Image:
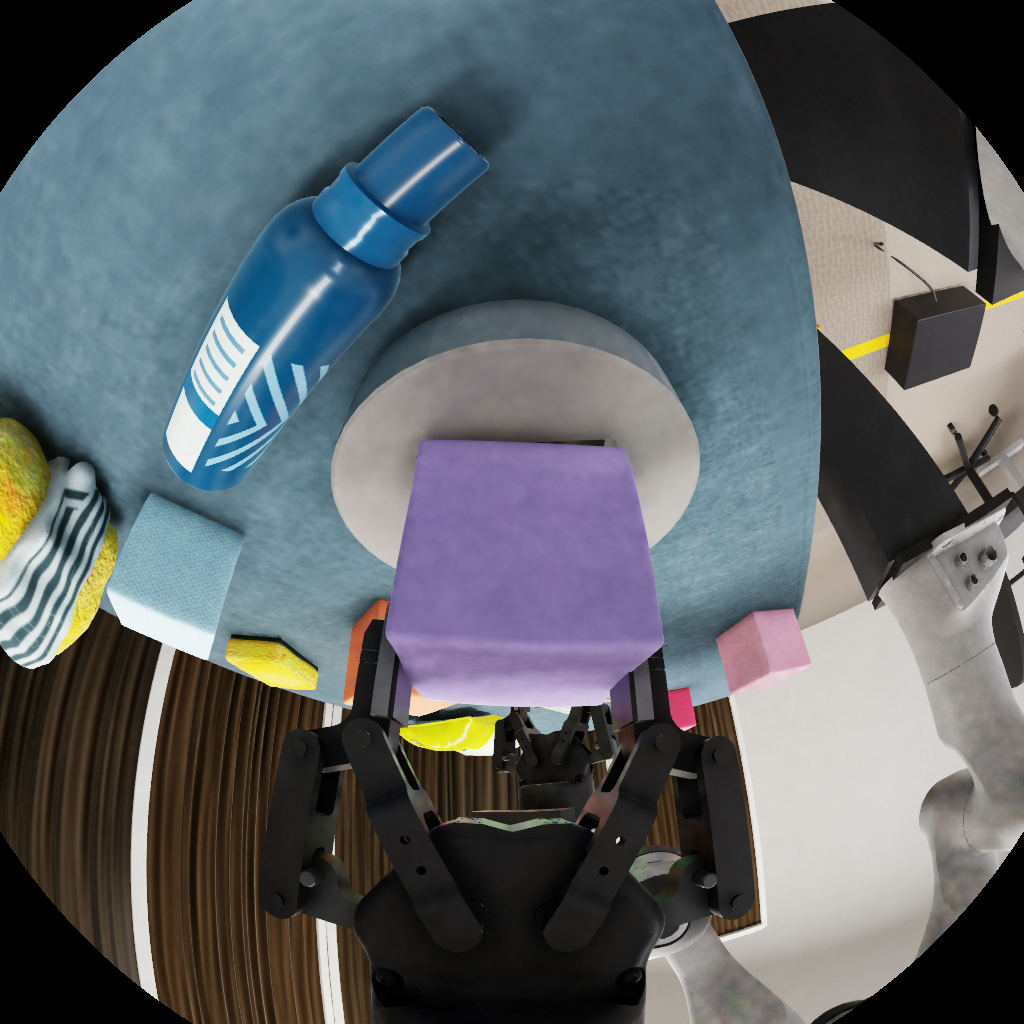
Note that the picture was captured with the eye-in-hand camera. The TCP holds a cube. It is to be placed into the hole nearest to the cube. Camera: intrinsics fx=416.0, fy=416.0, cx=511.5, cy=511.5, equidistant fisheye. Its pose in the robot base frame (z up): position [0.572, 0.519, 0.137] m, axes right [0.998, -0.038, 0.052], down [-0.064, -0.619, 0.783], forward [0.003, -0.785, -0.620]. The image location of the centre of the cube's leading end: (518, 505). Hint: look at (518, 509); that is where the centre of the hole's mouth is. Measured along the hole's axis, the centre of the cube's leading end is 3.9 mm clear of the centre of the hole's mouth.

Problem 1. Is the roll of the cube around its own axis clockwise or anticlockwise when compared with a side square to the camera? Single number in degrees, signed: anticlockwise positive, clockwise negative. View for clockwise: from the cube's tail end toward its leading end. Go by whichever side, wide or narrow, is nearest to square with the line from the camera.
-3

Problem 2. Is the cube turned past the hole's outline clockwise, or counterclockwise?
clockwise

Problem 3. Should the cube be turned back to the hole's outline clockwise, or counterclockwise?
counterclockwise

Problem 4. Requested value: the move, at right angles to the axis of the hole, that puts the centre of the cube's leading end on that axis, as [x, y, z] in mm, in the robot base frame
[0.1, -7.2, 0.0]

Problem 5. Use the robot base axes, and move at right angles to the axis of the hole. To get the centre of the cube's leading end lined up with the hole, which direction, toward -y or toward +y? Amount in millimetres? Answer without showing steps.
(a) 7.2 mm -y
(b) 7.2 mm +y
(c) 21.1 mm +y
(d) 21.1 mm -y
a

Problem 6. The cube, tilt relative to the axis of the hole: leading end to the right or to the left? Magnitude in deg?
4° right

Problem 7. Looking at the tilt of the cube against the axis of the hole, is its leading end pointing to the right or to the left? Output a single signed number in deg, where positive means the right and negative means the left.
4

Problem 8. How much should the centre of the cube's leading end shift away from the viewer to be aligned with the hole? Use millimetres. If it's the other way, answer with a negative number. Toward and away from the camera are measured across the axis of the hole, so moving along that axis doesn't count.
7.2

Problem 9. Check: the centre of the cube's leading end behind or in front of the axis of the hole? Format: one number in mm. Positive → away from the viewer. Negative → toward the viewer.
-7.2

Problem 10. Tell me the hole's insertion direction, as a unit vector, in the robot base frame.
[0.00, 0.00, -1.00]

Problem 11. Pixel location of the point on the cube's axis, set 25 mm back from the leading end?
(518, 560)

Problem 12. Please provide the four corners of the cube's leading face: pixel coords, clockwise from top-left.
(419, 436), (626, 445), (589, 554), (439, 549)

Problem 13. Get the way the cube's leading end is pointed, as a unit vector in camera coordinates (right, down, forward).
[0.01, -0.79, 0.61]

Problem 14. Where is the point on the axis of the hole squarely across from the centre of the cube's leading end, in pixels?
(519, 516)

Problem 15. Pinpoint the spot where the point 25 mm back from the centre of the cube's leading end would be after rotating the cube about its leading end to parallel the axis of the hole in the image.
(523, 559)

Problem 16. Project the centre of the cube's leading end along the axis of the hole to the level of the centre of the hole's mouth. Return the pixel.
(518, 497)
